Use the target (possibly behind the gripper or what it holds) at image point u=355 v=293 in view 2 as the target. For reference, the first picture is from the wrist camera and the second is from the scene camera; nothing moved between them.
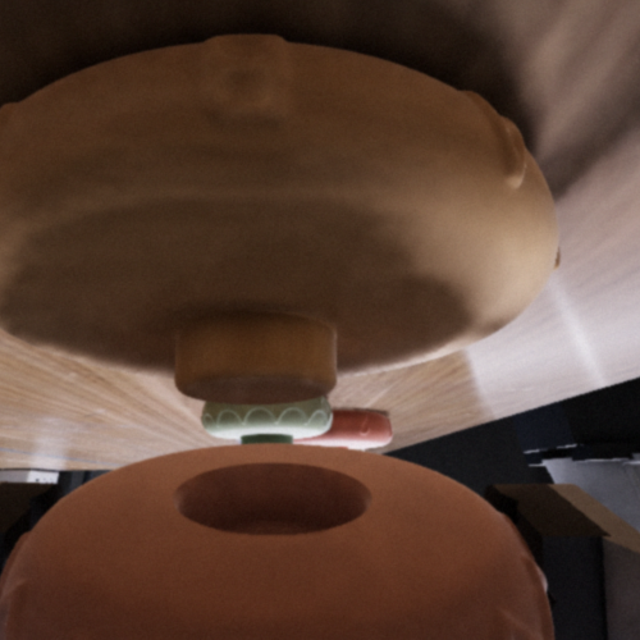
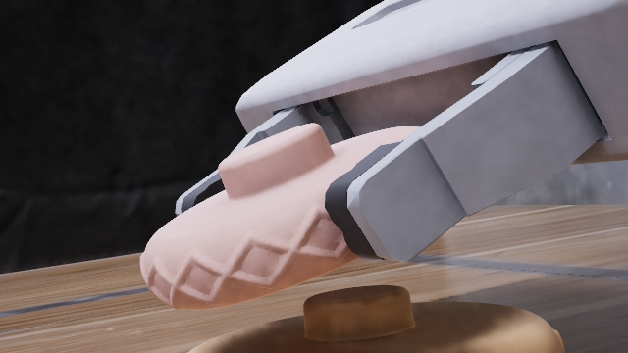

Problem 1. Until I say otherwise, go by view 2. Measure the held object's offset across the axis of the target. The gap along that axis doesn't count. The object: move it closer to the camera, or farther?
Farther

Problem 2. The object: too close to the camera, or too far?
Too close

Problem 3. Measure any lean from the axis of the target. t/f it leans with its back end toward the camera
true

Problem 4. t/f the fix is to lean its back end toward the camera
false

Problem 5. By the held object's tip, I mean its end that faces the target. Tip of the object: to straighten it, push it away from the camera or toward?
Toward

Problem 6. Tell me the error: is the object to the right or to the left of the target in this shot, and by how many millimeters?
To the left, 9.2 millimeters

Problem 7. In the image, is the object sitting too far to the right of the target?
No

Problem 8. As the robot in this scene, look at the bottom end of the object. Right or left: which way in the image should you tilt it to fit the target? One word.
left

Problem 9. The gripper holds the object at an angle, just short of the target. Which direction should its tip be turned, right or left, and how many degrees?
Left, 16 degrees
